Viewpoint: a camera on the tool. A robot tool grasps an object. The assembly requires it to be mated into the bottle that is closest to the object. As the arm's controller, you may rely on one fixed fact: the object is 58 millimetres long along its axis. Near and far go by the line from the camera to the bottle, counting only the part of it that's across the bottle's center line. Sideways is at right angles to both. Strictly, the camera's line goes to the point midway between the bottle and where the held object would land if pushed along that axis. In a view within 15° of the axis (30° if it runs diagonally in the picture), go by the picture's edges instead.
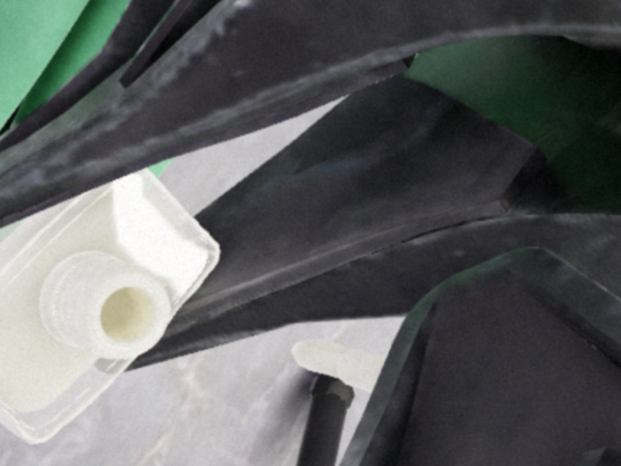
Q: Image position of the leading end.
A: (301, 349)
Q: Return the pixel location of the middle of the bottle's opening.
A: (128, 314)
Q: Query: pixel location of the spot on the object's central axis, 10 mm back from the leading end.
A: (350, 365)
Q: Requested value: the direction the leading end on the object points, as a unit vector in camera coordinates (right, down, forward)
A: [-0.53, -0.02, 0.85]
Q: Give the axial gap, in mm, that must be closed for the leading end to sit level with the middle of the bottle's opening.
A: 26.8 mm
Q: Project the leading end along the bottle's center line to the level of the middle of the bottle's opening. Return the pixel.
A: (196, 317)
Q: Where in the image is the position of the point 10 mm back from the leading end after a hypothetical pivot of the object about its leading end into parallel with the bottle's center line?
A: (348, 363)
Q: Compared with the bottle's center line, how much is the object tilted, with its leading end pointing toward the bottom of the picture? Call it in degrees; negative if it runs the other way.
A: -1
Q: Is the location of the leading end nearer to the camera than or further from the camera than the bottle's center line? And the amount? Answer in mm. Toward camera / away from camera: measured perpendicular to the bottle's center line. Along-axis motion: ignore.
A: further, 8.7 mm
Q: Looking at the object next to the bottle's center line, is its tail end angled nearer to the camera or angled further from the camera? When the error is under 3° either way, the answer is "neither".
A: neither
